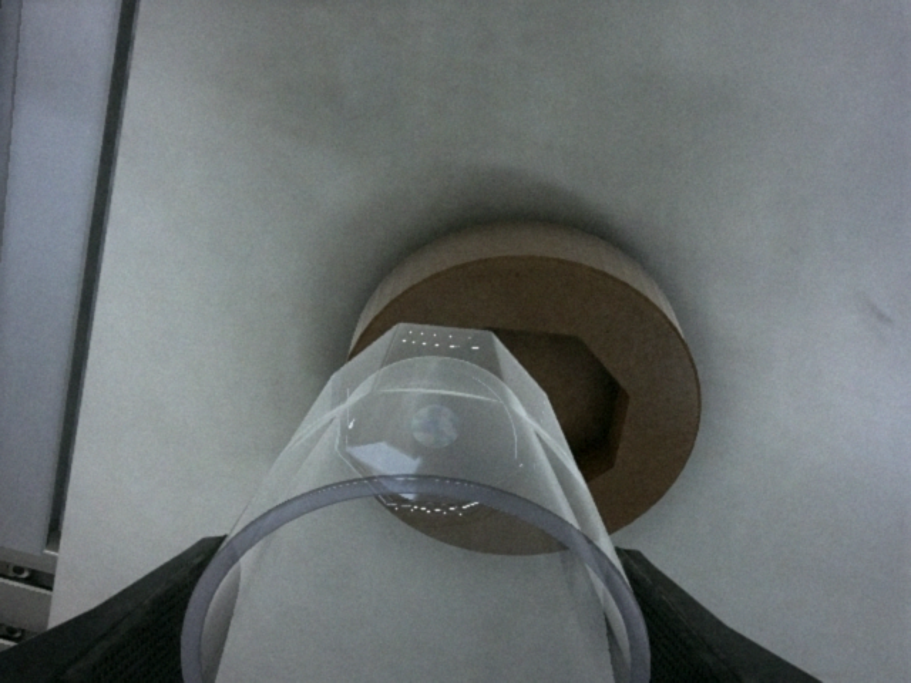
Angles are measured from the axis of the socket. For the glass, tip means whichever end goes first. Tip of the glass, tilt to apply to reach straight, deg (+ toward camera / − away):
7°
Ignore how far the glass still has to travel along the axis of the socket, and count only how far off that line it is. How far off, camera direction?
7.5 mm too close to the camera.
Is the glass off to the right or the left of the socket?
It's off to the left.
